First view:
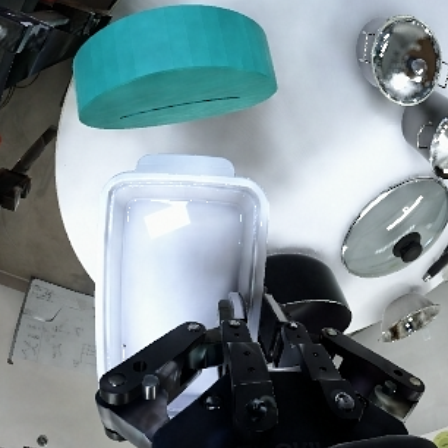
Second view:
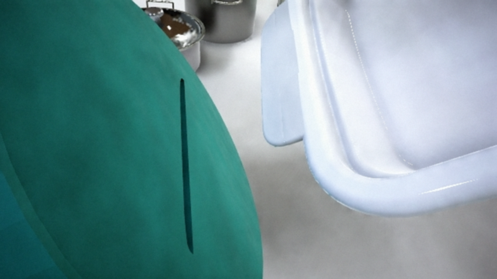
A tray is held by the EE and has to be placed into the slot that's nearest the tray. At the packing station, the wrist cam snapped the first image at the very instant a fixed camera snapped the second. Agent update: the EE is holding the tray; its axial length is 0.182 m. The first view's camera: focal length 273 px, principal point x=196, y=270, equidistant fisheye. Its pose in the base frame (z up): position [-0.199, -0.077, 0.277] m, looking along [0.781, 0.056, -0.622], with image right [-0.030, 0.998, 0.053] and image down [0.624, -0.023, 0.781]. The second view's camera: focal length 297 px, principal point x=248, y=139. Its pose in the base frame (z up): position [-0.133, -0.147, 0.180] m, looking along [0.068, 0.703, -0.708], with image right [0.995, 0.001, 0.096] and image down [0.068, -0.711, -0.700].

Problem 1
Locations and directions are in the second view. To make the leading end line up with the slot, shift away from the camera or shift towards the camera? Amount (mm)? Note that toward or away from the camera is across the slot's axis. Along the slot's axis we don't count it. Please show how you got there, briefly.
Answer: The second view: leading end at x=261, y=77, slot at x=184, y=142
The first view: leading end at x=185, y=154, slot at x=178, y=105
Let g be the gap along the axis, d the offset away from the second view's camera, and s the offset downward in the second view
s ≈ -7.3 mm
In the second view it looks 28.3 mm out along the axis: 0.92 g + 0.39 d + 0.01 s = 28.3
In the first view it looks -0.5 mm across the axis (right is positive): 0.81 d - 0.58 s = -0.5
Solving: g = 33.3 mm, d = -5.8 mm
Final answer: Away, 5.8 mm

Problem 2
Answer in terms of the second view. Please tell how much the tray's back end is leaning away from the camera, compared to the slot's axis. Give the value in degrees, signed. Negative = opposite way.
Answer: -19
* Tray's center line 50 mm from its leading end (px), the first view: x=179, y=239
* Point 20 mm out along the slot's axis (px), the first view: x=183, y=135
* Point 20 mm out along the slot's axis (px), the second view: x=236, y=116
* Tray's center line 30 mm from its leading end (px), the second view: x=358, y=16
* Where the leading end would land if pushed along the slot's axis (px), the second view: x=167, y=125
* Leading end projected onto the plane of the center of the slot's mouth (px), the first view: x=177, y=101

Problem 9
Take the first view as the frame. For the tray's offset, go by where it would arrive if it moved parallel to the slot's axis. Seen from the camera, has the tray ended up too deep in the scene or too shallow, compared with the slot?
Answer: Too shallow

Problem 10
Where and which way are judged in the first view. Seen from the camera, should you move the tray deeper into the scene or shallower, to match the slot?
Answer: Deeper
